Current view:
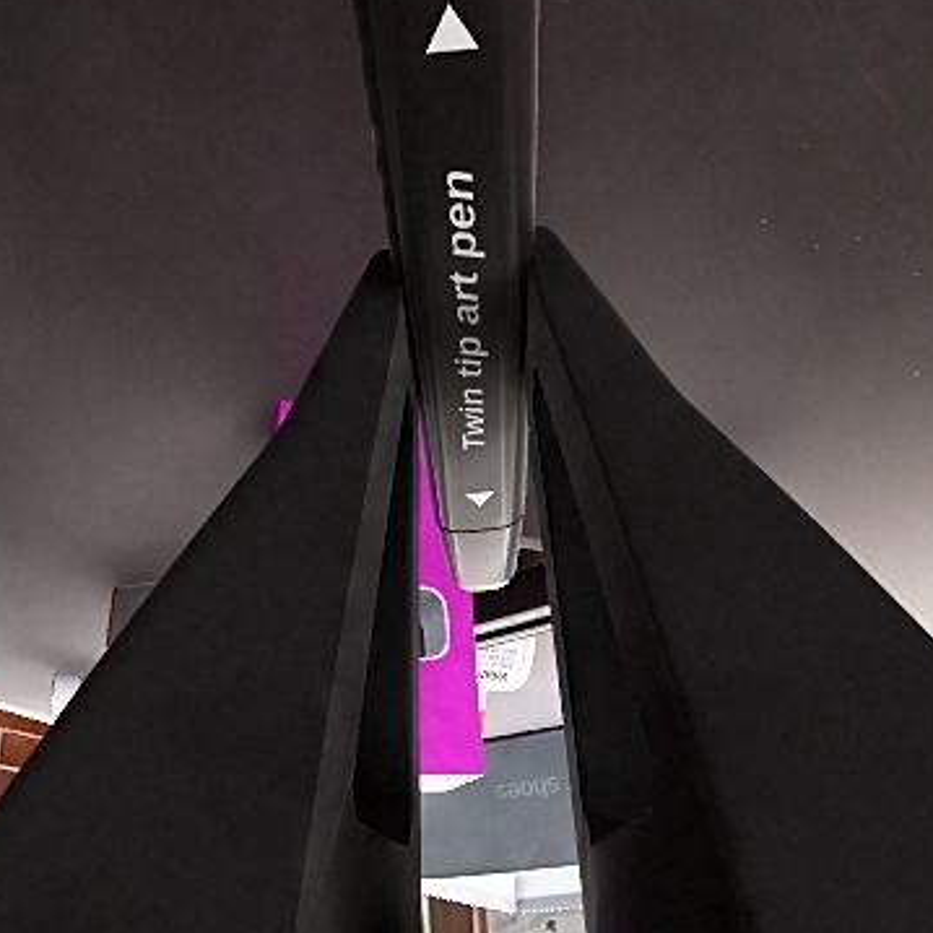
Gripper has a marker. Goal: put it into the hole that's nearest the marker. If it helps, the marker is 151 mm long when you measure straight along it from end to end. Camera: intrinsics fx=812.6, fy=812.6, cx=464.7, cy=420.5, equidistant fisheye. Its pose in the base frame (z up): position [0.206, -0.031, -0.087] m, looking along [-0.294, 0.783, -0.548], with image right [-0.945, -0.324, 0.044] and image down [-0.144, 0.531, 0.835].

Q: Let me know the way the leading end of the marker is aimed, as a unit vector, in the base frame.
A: [-0.36, 0.93, 0.01]
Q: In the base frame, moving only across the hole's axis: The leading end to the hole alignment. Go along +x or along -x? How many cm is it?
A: 0.45 cm +x
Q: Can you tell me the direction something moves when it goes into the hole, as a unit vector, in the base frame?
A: [0.00, 1.00, 0.00]
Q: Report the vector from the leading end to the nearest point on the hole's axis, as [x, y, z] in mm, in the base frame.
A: [4.5, 0.0, 0.1]
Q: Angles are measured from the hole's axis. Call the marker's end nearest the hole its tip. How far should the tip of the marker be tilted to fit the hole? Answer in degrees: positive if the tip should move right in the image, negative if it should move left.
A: -21°
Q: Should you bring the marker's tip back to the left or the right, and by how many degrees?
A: The left, 21°
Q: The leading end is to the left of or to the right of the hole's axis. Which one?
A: right
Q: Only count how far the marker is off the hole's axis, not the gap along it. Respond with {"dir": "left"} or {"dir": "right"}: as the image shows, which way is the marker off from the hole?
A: {"dir": "right"}
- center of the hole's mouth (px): [410, 622]
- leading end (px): [481, 566]
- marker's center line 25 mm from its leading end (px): [477, 504]
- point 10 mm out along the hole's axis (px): [423, 607]
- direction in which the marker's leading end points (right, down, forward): [0.04, 0.55, 0.83]
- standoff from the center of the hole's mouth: 3.37 cm
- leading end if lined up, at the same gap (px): [459, 564]
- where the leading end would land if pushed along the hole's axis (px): [430, 623]
